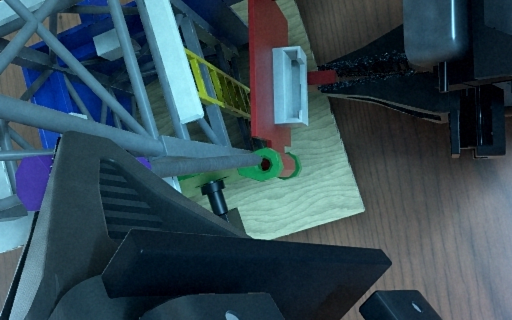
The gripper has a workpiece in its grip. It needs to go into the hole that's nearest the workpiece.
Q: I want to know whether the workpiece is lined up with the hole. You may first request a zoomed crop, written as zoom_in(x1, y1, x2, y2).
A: zoom_in(230, 110, 330, 210)
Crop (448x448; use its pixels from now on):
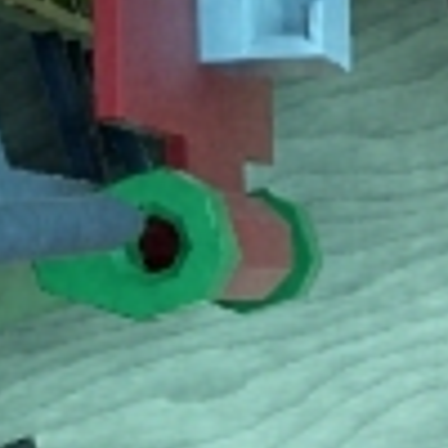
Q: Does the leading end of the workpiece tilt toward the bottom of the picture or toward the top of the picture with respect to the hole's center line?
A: up
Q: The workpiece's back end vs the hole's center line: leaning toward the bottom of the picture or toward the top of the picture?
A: down
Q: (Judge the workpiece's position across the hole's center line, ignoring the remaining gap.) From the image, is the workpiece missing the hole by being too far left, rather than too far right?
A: No
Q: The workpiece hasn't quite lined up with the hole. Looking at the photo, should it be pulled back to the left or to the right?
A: It should be pulled back to the left.
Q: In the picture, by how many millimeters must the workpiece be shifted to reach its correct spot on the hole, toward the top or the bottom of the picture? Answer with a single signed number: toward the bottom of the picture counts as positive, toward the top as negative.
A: +2.2 mm
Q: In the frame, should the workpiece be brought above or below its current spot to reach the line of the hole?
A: Below
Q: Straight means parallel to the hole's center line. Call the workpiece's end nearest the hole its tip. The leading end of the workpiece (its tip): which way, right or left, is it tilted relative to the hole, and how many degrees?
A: Right, 17°
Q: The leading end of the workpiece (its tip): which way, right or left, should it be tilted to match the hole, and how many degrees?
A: Left, 17°
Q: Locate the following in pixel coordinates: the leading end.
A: [137, 219]
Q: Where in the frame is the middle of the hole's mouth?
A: [149, 244]
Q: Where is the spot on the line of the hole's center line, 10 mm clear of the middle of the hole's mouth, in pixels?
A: [128, 242]
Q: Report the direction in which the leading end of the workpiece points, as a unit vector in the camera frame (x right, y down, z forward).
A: [0.52, -0.06, 0.85]
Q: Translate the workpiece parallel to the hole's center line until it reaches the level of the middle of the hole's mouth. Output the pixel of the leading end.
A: [177, 224]
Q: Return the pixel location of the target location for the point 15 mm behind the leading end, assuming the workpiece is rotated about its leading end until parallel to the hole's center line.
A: [101, 215]
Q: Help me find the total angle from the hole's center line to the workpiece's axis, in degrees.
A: 18 degrees
